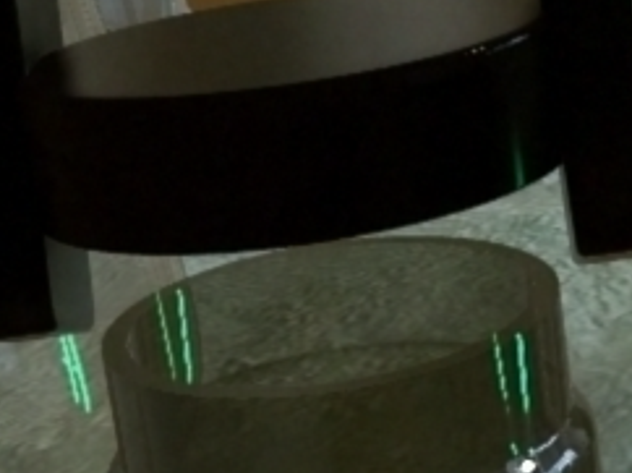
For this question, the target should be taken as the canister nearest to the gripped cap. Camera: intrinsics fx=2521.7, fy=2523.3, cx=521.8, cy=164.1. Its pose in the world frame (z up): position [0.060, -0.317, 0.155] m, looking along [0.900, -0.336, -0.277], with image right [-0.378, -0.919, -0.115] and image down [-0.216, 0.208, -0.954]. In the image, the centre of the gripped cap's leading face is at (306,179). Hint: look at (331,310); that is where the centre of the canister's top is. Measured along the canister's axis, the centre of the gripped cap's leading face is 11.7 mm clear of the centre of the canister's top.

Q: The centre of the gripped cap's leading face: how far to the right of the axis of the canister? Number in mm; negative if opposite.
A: 0
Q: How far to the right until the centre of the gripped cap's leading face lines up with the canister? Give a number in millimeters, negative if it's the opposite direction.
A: 0
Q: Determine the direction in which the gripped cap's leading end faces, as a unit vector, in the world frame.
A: [-0.05, 0.01, -1.00]
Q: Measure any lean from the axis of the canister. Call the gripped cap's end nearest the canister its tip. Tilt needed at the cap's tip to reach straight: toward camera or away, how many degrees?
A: Away, 3°
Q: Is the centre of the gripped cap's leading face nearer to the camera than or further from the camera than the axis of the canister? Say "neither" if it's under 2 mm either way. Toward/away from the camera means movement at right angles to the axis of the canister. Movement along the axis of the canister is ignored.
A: neither
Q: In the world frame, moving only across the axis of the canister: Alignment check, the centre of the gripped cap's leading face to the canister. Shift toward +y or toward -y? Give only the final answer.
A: -y
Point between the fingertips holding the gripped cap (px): (327,313)
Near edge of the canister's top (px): (343,391)
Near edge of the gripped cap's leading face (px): (315,245)
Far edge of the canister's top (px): (321,242)
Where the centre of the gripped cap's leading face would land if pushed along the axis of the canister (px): (325,313)
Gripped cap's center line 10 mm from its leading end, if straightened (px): (289,61)
